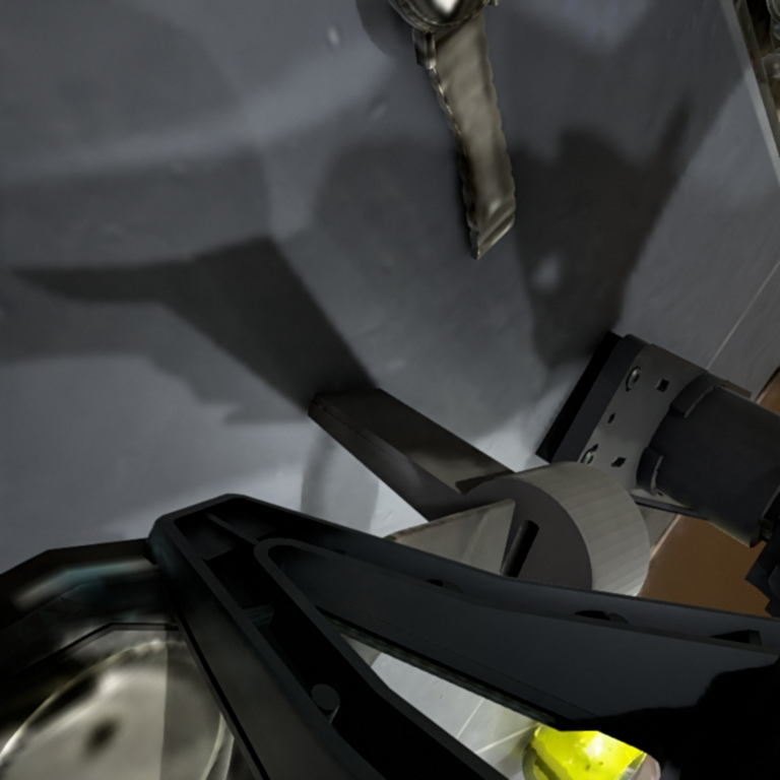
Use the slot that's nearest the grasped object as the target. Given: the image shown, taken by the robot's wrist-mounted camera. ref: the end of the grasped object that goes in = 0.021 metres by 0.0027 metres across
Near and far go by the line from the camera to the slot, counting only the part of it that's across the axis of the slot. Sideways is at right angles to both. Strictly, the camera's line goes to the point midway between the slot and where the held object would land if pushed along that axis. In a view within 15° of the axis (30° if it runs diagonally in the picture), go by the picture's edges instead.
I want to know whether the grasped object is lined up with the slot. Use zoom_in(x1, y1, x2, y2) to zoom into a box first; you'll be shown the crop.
zoom_in(400, 400, 610, 610)
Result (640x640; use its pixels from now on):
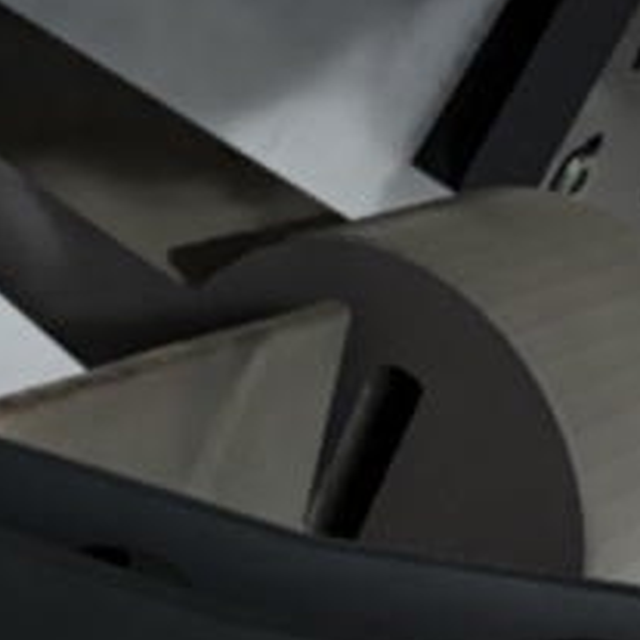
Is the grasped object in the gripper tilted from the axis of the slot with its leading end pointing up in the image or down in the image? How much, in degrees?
Up, 1°
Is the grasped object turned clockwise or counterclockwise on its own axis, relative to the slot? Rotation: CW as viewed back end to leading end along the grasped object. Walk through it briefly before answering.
Across its leading end, its midline runs from (286, 565) to (340, 301)
Matched to the slot, that would run from (260, 549) to (368, 316)
So it's rolled about 13° counterclockwise
So: Counterclockwise
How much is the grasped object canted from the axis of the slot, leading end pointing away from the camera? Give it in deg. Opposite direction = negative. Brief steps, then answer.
If it were straight, the grasped object would be seen about 37° from end-on
It's seen about 33° from end-on
Its back end leans 37 - 33 = 4° toward the camera, so its leading end points away from the camera
So: +4
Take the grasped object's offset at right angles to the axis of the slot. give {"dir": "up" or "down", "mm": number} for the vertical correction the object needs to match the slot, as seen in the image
{"dir": "down", "mm": 4.9}
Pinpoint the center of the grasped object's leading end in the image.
(313, 435)
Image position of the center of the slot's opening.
(345, 498)
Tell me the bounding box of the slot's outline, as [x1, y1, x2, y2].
[268, 352, 427, 638]
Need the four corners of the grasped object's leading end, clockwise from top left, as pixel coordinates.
(327, 296), (353, 307), (298, 571), (273, 559)
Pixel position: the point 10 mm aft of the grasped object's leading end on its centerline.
(239, 465)
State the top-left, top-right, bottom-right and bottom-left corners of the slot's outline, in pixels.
(379, 352), (427, 386), (311, 638), (268, 602)
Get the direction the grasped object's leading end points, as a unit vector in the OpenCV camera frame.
[0.63, -0.04, 0.78]
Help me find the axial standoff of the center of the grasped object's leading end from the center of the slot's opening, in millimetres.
1.5 mm
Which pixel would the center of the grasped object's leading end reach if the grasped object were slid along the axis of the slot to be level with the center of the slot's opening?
(324, 431)
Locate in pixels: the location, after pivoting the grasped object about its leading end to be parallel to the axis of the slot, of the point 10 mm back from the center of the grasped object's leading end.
(230, 465)
